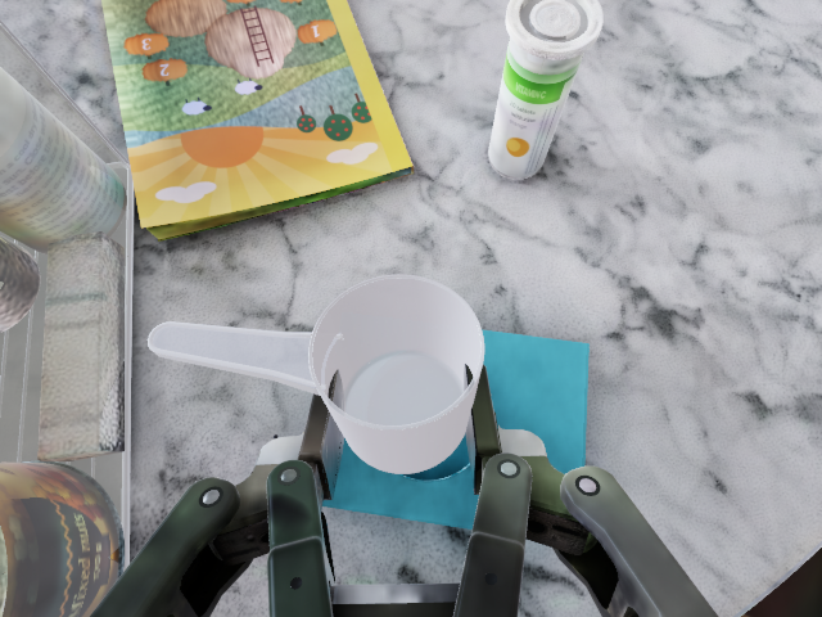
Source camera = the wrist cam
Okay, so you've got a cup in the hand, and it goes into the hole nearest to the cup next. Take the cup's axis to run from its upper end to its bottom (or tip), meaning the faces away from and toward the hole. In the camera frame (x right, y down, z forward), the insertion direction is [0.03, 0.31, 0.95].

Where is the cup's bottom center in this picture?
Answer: [404, 409]
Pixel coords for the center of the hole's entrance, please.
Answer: [427, 411]
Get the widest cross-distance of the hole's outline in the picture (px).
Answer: 133
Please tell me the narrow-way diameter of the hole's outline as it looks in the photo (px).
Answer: 131
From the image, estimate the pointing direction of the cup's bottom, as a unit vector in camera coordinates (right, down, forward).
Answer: [0.04, 0.53, 0.85]
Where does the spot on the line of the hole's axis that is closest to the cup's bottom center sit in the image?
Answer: [427, 406]
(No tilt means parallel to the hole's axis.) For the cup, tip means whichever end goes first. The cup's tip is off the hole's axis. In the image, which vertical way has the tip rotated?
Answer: Down
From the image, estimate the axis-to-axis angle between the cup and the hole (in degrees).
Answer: 14
